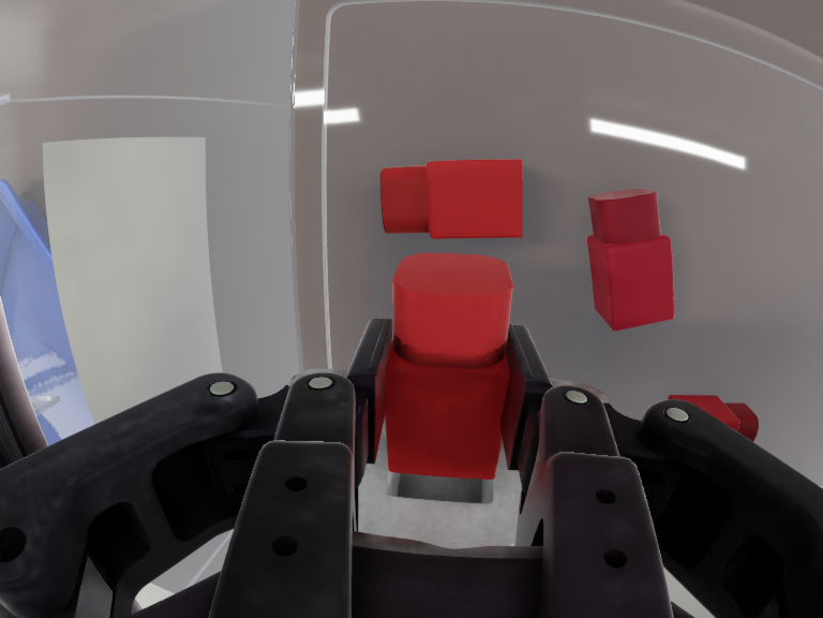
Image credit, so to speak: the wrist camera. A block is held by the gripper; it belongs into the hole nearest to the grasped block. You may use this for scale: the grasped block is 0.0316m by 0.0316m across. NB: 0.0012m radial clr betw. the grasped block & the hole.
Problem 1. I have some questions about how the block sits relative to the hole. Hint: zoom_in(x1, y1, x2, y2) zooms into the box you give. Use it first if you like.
zoom_in(250, 220, 580, 550)
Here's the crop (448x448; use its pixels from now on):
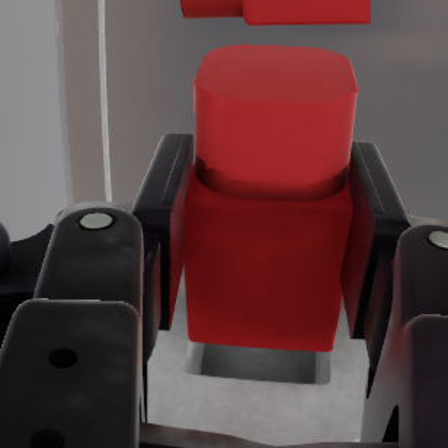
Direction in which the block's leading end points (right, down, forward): [0.00, 0.90, 0.44]
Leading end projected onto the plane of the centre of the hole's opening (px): [263, 317]
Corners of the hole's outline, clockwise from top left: [203, 259], [330, 268], [330, 385], [182, 373]
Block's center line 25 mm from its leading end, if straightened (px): [269, 231]

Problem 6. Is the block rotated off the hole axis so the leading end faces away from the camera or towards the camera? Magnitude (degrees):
12.8° towards

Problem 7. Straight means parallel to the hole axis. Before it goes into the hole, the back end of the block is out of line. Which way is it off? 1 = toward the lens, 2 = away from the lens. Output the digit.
2
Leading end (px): [264, 299]

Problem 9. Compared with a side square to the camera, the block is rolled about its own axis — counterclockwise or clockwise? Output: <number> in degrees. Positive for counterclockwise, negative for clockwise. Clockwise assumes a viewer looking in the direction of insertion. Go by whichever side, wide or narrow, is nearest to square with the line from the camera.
-1.2
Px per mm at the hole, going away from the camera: 3.4

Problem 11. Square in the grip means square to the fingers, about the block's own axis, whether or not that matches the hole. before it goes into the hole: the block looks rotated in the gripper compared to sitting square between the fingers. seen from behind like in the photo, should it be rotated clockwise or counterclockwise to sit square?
counterclockwise

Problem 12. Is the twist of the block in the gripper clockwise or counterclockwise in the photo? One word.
clockwise
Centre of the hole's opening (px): [262, 319]
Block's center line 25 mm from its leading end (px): [270, 213]

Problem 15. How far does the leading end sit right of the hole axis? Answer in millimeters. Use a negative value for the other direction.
0.3

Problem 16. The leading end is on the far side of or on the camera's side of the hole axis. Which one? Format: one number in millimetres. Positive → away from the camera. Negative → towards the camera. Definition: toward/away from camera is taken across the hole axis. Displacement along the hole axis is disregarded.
0.5
